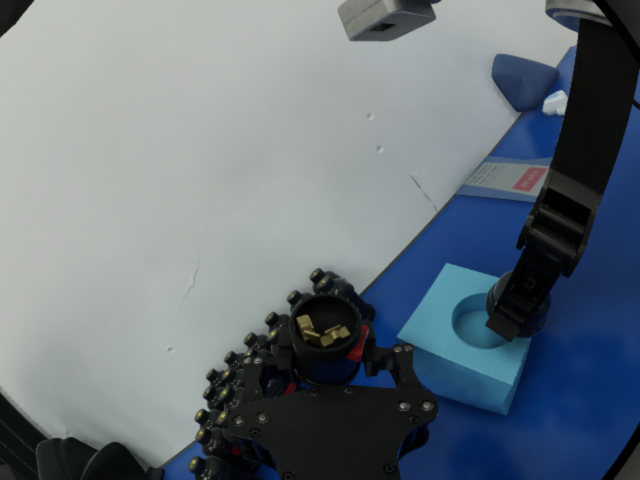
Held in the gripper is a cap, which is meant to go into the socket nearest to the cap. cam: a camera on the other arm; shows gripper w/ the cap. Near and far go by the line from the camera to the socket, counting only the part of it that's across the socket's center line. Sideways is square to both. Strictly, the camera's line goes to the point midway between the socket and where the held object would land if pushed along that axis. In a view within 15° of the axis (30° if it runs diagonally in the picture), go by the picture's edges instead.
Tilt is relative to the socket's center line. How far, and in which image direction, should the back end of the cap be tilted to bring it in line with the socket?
14° to the left
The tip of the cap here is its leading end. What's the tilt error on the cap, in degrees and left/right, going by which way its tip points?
14° left
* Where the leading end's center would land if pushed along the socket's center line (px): [513, 316]
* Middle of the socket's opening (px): [485, 319]
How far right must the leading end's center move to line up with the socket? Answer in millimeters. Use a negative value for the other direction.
-17.4
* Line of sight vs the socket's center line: 38°
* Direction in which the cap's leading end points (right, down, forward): [0.02, 0.79, 0.61]
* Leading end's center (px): [514, 310]
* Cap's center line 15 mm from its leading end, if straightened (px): [519, 294]
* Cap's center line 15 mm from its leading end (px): [524, 293]
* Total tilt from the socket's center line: 15°
